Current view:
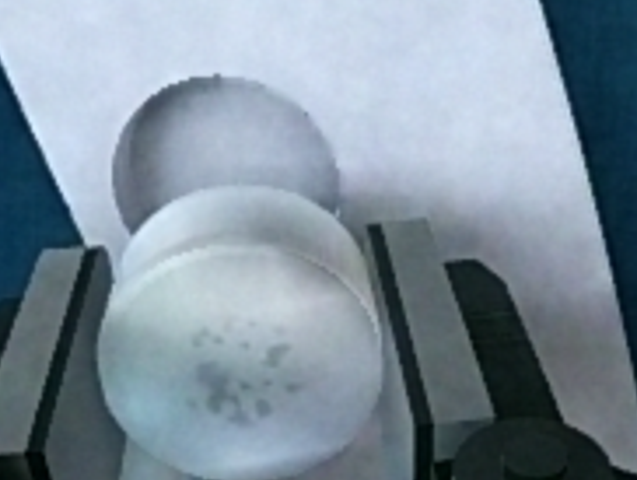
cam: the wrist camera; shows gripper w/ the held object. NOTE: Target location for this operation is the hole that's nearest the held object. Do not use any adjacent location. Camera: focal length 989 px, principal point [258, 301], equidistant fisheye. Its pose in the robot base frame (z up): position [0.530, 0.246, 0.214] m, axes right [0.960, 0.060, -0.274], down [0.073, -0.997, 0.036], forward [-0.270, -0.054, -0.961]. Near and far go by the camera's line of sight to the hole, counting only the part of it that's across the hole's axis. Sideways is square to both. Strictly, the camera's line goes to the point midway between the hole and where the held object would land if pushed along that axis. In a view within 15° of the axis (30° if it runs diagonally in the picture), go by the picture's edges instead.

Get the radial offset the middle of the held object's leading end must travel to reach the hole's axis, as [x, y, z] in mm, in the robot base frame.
[-7.3, 3.3, 2.4]
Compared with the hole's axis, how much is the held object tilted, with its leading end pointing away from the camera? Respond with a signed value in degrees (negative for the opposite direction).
4
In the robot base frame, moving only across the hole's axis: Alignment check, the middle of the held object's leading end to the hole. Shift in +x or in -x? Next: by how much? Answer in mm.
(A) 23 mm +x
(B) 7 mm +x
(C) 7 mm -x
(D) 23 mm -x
C
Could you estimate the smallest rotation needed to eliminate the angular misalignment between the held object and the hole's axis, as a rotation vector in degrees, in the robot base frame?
[0, -9, -4]
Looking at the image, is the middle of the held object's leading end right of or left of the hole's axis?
Right
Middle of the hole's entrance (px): [223, 188]
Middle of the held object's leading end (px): [243, 304]
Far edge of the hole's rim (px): [182, 280]
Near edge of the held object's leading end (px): [295, 193]
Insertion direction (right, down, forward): [0.17, -0.47, 0.86]
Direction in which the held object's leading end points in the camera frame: [0.01, -0.48, 0.88]
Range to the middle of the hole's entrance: 13.7 cm
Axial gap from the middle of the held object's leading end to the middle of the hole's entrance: 26 mm
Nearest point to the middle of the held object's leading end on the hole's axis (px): [178, 271]
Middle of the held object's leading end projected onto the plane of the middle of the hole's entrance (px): [277, 215]
